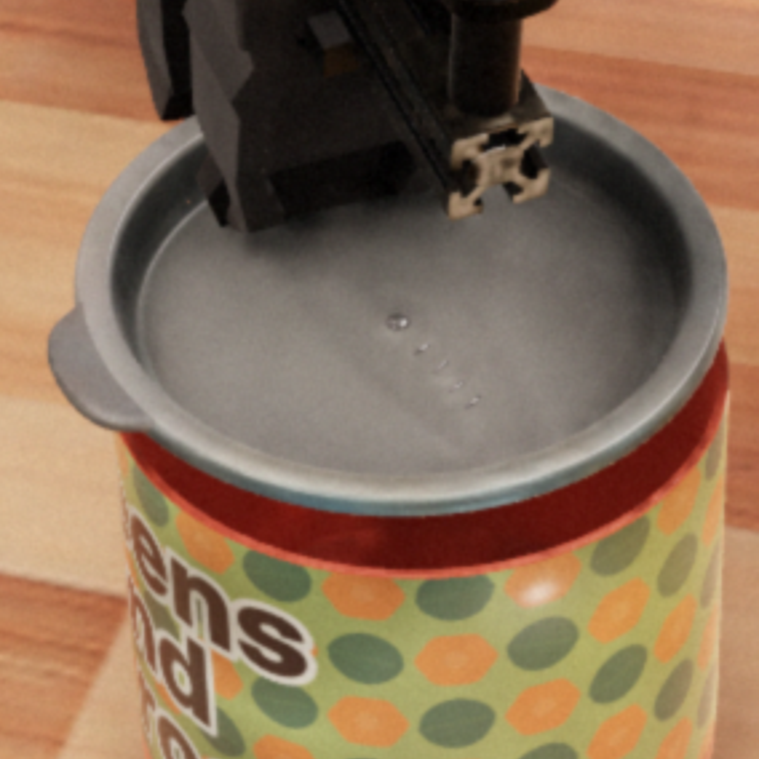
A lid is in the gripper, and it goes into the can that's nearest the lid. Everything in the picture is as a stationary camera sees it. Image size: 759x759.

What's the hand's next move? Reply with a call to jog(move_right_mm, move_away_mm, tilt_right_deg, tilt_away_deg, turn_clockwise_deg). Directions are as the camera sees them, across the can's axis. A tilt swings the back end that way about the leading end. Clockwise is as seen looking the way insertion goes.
jog(1.6, -2.4, -1, 3, 0)
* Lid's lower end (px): (397, 316)
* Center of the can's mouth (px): (414, 363)
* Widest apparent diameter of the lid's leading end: 544 px
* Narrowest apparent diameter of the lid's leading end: 370 px
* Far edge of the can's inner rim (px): (409, 179)
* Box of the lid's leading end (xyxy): [127, 140, 671, 512]
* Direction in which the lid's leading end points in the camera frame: [0.10, 0.74, 0.67]
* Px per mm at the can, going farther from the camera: 6.3
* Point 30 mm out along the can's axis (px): (408, 131)
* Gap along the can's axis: 4.4 mm
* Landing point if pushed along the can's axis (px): (398, 348)
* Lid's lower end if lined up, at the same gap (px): (413, 330)
